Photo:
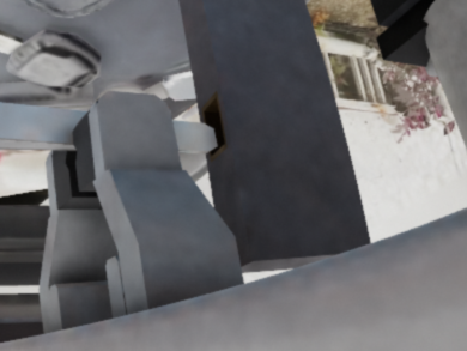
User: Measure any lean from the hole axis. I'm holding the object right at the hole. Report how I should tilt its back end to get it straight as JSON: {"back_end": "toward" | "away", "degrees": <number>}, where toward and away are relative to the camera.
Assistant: {"back_end": "away", "degrees": 10}
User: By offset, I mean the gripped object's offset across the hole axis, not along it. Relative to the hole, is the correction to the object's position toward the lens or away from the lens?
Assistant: Away from the lens
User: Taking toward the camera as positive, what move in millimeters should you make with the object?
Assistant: -5.0 mm
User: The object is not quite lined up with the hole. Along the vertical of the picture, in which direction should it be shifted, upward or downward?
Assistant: Upward
